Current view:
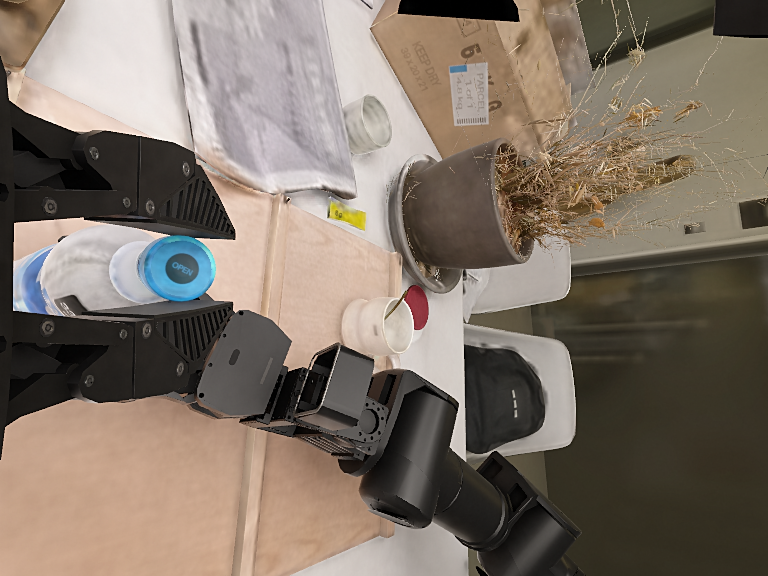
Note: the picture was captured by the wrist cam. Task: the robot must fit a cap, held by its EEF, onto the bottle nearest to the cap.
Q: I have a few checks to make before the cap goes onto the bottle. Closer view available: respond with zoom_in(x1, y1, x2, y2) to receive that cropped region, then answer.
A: zoom_in(110, 220, 230, 340)
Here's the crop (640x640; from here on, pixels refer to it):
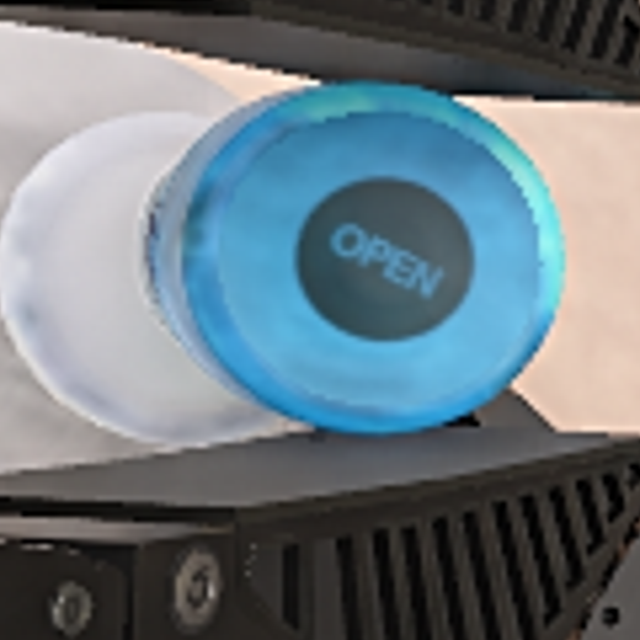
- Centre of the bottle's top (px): (266, 259)
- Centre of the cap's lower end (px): (345, 254)
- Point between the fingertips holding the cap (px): (515, 264)
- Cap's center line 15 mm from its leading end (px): (381, 259)
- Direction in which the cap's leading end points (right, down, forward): [-0.60, -0.06, 0.79]
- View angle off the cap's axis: 10.6°
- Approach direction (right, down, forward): [-0.81, 0.10, 0.57]
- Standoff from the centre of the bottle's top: 0.016 m
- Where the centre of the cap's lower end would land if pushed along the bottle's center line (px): (258, 276)
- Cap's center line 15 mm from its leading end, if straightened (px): (436, 232)
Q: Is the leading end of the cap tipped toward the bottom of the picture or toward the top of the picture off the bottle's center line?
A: Up
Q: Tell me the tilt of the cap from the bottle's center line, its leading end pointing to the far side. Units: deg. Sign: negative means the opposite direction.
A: 19.7
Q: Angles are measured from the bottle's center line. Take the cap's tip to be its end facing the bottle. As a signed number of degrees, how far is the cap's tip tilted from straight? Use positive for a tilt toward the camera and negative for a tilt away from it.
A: -19.7°
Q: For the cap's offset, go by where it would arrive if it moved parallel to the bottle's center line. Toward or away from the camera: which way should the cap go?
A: Away from the camera
